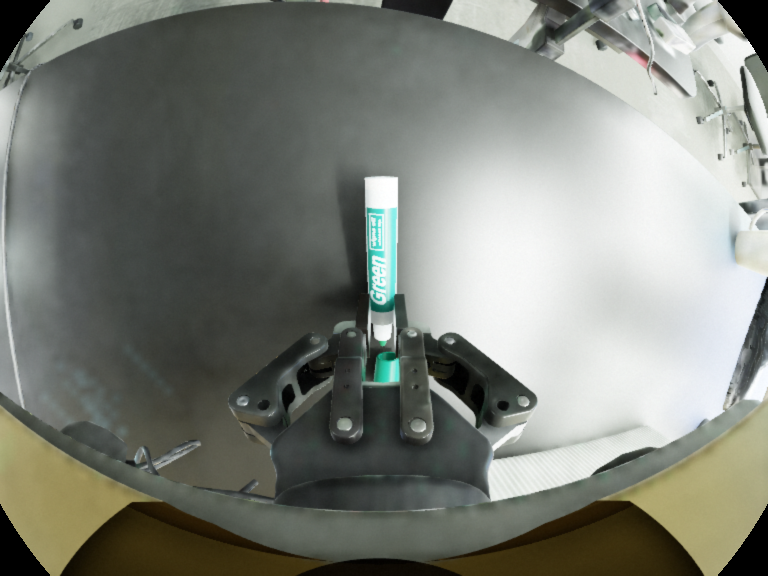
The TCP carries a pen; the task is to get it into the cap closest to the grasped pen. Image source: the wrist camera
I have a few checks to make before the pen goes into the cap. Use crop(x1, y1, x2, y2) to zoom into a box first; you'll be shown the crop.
crop(350, 270, 450, 370)
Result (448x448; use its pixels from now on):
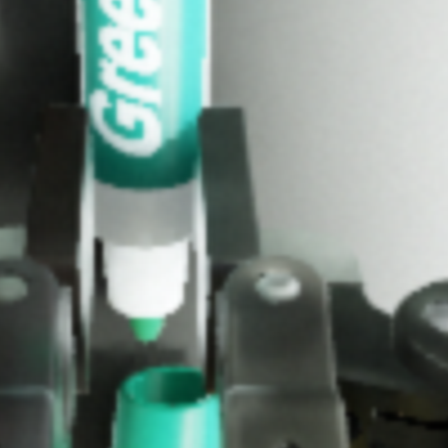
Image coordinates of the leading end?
[146, 336]
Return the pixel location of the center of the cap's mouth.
[171, 387]
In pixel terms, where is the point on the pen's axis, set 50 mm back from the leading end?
[143, 36]
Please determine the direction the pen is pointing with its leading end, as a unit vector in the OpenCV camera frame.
[0.01, 0.91, 0.41]
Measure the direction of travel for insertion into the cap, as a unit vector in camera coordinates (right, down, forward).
[0.00, 0.98, 0.21]
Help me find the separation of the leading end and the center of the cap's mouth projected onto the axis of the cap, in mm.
7.1 mm
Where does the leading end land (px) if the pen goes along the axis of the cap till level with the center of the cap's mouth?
[146, 378]
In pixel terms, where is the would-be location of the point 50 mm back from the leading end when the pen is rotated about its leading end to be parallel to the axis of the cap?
[146, 16]
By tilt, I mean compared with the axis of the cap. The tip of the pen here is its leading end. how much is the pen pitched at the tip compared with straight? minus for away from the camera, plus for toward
-12°
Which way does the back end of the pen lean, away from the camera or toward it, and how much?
Toward the camera, 12 degrees.
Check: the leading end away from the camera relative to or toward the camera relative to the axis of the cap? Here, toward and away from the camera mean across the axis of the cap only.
away
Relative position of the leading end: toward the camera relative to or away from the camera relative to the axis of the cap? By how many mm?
away, 3.4 mm
